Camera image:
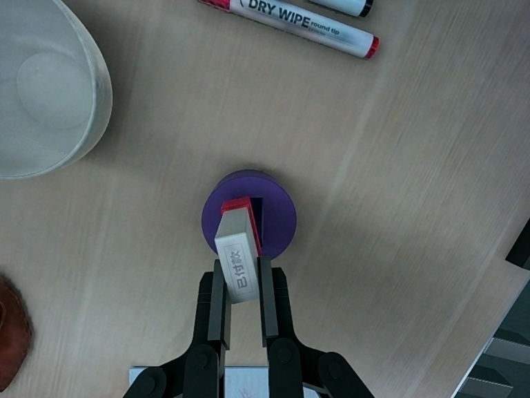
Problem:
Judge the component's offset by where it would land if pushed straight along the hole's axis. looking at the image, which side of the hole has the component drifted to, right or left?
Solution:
left
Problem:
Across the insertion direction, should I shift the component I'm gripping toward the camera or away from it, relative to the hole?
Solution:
I should shift it away from the camera.
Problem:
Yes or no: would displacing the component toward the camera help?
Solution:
No
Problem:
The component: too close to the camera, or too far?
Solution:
Too close
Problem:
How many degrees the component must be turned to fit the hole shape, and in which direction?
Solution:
12° clockwise
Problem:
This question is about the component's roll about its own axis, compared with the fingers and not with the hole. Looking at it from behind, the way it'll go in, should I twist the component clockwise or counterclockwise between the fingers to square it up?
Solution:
clockwise
